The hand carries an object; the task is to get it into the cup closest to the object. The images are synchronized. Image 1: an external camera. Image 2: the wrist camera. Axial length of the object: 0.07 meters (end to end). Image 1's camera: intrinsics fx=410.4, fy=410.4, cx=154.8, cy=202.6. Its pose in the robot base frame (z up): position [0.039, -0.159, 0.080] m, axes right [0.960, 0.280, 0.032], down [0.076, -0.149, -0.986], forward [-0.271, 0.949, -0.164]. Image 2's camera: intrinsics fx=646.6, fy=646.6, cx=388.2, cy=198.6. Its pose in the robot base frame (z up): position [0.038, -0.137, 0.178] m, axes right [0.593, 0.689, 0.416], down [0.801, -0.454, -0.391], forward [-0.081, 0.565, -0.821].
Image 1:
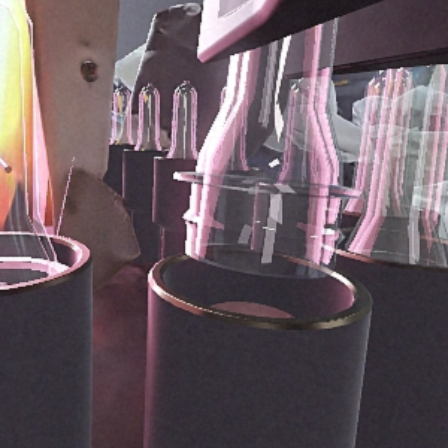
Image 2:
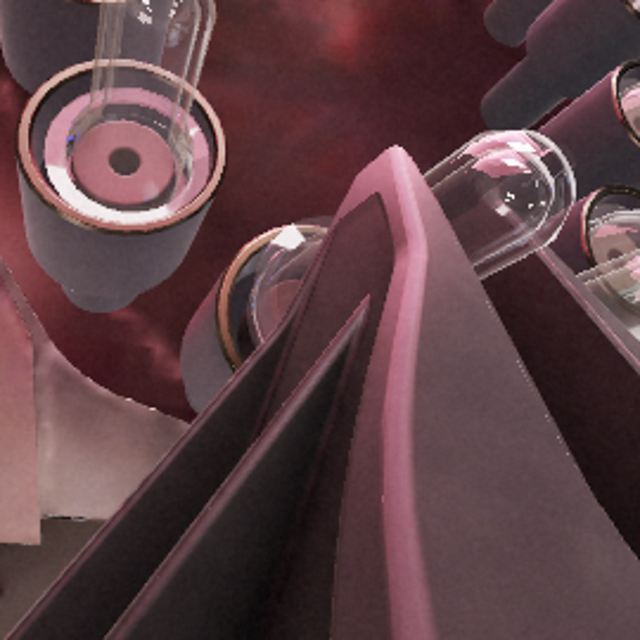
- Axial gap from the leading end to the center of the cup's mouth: 4 mm
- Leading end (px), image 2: [309, 317]
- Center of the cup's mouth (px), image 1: [254, 276]
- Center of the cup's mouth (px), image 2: [313, 313]

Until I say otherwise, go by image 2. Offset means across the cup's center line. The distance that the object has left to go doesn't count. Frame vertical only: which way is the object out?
Toward the bottom
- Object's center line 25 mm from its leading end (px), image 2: [370, 278]

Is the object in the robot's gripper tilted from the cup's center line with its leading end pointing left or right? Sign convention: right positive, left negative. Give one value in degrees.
-5
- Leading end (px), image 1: [256, 258]

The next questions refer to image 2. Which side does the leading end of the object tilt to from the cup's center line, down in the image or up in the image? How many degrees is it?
1° down

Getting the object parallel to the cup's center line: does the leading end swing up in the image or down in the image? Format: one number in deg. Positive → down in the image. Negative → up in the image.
-1
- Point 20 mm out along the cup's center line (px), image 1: [262, 168]
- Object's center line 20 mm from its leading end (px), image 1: [269, 143]
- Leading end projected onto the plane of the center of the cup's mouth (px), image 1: [254, 282]
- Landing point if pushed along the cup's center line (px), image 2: [302, 322]
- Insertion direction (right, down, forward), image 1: [-0.03, 0.99, 0.16]
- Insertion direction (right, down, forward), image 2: [-0.42, 0.39, 0.82]
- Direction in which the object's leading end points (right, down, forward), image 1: [-0.09, 0.99, 0.09]
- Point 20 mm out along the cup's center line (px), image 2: [349, 285]

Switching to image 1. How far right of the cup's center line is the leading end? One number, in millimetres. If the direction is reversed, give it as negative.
0
